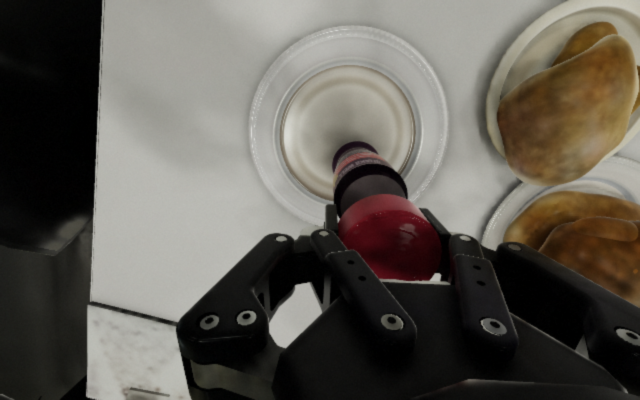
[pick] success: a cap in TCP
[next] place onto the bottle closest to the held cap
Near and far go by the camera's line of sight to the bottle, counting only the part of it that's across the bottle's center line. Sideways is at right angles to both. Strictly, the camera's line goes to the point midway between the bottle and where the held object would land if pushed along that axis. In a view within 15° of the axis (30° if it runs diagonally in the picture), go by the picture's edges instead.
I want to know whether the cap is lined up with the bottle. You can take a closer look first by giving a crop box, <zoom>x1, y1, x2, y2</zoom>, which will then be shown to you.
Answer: <zoom>280, 120, 450, 290</zoom>
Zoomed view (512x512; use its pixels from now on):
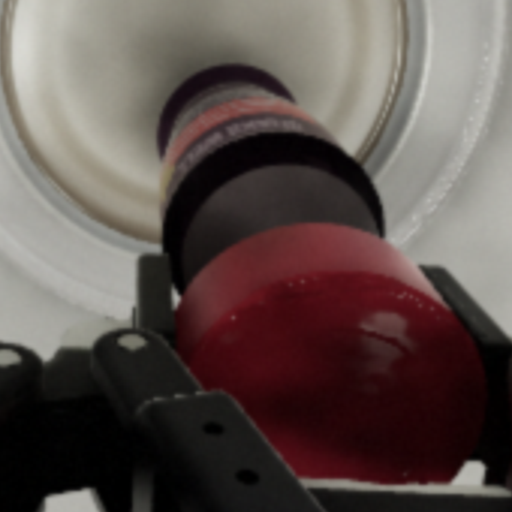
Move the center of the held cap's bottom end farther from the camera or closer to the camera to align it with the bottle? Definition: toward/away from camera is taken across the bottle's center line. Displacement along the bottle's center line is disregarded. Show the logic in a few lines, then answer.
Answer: Leading end at (303, 350), bottle at (280, 259)
Gap along the axis ≈ 30.5 mm
Pushed straight on, it lands at (276, 280)
Its miss has a component of 18.5 px farther from the camera
Scale that way ≈ 4.22 px/mm
Offset = 18.5 / 4.22 = 4.4 mm
=> closer
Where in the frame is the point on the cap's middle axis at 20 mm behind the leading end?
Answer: (327, 412)
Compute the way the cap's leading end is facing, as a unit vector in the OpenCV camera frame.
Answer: [0.02, -0.37, 0.93]
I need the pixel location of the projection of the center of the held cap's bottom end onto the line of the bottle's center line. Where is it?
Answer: (308, 326)
